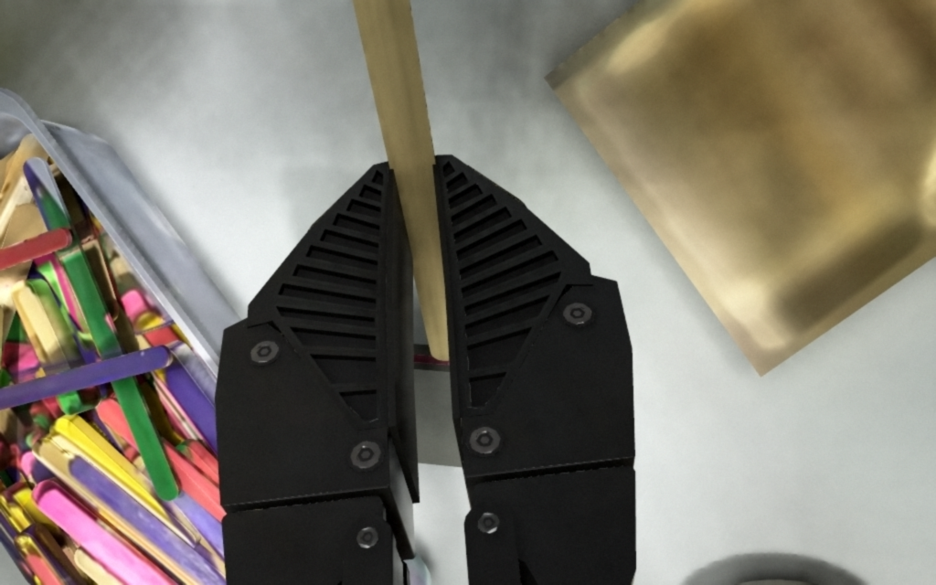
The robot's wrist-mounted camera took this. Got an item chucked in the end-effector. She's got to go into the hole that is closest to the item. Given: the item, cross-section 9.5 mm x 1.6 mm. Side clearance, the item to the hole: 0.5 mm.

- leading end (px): (449, 358)
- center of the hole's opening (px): (430, 359)
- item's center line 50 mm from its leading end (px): (424, 227)
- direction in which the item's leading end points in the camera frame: [0.09, 0.66, 0.75]
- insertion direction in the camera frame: [0.07, 0.72, 0.69]
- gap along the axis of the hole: 1 mm
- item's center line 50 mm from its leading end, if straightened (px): (430, 215)
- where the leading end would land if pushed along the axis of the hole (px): (449, 360)

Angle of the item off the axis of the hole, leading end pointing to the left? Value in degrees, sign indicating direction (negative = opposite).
-2

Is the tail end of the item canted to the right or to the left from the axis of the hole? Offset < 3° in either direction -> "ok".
ok

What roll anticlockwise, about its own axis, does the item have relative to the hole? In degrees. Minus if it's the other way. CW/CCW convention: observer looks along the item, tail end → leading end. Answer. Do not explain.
12

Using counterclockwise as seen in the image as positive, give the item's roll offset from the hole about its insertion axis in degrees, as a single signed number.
12

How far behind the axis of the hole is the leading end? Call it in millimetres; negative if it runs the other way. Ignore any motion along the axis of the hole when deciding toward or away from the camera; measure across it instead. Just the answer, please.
-1

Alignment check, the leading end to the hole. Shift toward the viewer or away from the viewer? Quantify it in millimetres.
away, 1 mm

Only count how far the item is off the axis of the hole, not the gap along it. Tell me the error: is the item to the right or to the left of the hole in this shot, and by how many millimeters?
To the right, 5 millimeters

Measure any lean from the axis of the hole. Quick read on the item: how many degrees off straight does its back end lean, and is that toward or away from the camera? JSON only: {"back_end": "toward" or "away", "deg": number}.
{"back_end": "toward", "deg": 4}
